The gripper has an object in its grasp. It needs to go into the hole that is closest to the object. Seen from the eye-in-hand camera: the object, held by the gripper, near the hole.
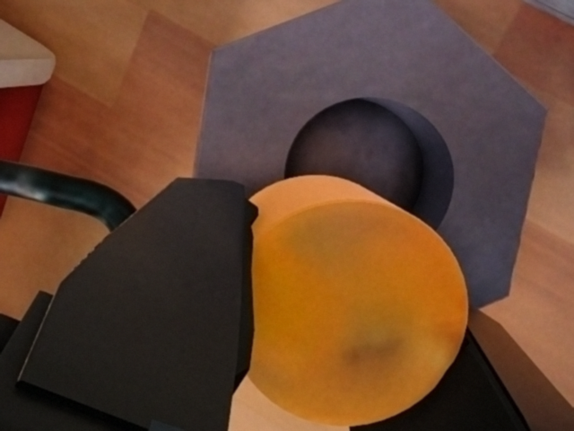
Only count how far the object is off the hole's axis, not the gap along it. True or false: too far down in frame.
True
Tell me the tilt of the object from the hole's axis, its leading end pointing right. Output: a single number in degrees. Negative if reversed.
0
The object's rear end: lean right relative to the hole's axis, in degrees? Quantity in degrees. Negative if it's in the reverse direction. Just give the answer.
0
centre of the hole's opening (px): [370, 180]
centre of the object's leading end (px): [314, 261]
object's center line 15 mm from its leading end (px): [334, 291]
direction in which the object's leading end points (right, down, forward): [-0.13, -0.18, 0.98]
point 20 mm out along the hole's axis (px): [408, 197]
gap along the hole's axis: 11 mm
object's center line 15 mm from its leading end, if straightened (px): [335, 289]
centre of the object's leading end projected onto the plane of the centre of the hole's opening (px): [302, 246]
